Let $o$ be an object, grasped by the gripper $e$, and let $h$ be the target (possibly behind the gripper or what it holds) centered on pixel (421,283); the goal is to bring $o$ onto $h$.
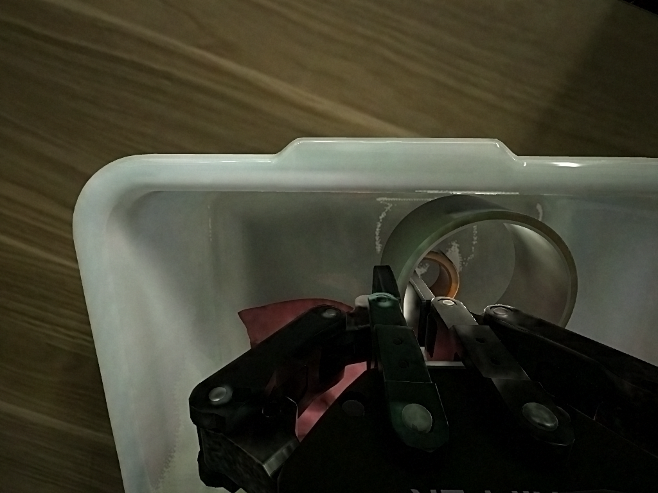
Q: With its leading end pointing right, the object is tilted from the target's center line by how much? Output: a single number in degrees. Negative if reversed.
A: -3
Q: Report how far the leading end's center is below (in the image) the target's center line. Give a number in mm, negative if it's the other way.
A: -14.3
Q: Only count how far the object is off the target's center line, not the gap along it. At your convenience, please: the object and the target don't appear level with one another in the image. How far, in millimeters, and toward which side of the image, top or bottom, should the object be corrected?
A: Toward the bottom, 14.3 mm
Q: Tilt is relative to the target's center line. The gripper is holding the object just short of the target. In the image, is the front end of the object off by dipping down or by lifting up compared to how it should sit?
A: up
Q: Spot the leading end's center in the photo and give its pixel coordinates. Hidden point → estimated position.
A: (451, 267)
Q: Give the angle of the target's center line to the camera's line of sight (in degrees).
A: 25°
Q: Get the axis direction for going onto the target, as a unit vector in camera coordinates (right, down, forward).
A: [0.06, -0.27, 0.96]
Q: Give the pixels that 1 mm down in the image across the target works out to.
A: 1.5
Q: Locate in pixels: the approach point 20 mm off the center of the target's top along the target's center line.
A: (428, 296)
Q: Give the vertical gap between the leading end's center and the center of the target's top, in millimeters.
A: 10.2 mm
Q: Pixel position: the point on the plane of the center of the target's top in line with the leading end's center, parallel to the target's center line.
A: (446, 262)
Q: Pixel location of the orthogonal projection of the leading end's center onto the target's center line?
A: (425, 289)
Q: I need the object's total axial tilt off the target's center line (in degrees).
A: 3°
